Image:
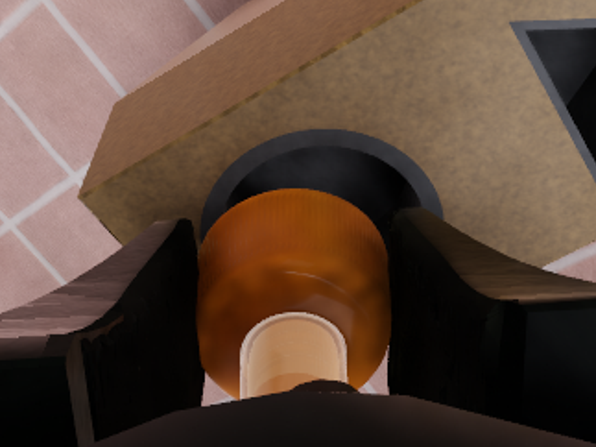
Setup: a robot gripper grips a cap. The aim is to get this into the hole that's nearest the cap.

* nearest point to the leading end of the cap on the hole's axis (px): [325, 267]
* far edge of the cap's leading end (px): [296, 342]
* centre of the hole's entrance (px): [323, 236]
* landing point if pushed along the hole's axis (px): [293, 236]
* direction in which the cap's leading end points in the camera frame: [-0.08, -0.46, 0.89]
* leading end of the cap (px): [293, 267]

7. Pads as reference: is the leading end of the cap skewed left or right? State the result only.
right
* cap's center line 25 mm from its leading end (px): [292, 364]

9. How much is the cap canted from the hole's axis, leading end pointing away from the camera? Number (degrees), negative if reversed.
3

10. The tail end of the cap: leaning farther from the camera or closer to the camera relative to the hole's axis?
closer
